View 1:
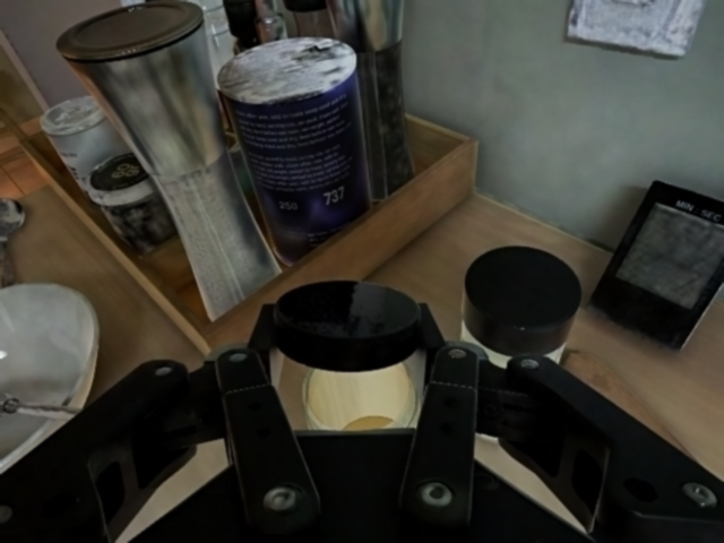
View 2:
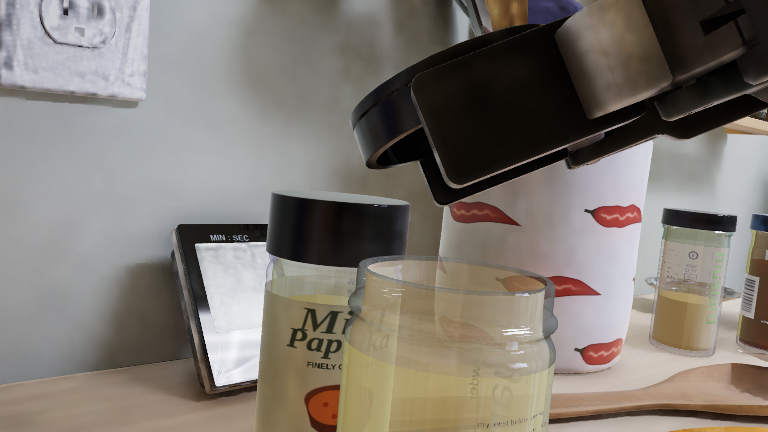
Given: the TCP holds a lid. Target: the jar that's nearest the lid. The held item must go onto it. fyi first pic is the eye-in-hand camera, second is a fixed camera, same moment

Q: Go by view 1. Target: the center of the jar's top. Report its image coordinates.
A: (357, 384)
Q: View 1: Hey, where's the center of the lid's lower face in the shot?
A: (347, 334)
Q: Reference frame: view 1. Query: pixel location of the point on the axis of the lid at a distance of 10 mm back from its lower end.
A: (347, 308)
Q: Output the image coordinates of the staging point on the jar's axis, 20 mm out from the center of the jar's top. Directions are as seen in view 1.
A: (351, 356)
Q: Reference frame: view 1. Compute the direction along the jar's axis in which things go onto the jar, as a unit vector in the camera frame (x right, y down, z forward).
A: [0.10, 0.69, 0.72]
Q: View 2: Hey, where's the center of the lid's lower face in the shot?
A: (469, 125)
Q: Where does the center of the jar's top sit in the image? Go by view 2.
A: (455, 271)
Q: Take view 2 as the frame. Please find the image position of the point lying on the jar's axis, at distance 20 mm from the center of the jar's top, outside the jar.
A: (464, 184)
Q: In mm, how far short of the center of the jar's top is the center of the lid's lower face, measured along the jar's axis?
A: 33.3 mm
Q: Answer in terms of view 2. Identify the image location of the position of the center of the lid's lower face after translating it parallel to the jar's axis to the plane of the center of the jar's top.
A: (454, 271)
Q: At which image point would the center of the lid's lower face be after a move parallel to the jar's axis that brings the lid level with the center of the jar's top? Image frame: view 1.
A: (357, 384)
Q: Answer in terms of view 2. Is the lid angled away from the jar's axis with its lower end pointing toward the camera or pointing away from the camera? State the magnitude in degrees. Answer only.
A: Toward, 7°
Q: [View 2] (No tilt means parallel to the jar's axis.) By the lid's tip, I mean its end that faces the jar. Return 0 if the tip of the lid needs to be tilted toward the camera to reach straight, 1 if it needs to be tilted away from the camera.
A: 1
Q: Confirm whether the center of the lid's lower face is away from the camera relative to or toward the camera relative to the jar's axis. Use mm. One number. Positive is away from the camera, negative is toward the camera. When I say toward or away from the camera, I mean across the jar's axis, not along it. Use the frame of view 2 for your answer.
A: -0.1
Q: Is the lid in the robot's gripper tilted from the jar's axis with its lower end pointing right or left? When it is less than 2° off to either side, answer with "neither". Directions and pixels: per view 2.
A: Right
